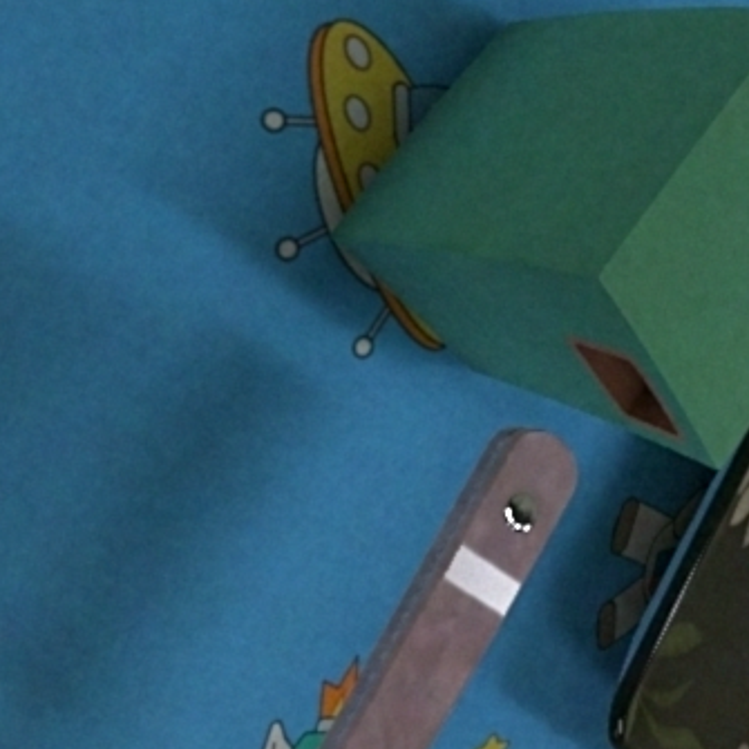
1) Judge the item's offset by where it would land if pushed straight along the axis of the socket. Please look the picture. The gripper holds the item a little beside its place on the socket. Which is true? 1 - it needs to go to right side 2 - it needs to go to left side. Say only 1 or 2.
1

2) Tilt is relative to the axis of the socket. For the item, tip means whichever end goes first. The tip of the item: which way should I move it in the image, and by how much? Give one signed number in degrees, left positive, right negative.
-6.7°

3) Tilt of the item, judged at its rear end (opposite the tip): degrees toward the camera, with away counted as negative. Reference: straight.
1.7°

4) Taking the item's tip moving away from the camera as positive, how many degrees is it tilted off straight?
1.7°

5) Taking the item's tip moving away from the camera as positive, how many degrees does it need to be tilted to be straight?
-1.7°

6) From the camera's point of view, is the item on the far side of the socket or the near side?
The far side

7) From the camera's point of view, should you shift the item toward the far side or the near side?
The near side

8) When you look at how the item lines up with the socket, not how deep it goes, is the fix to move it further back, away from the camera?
No
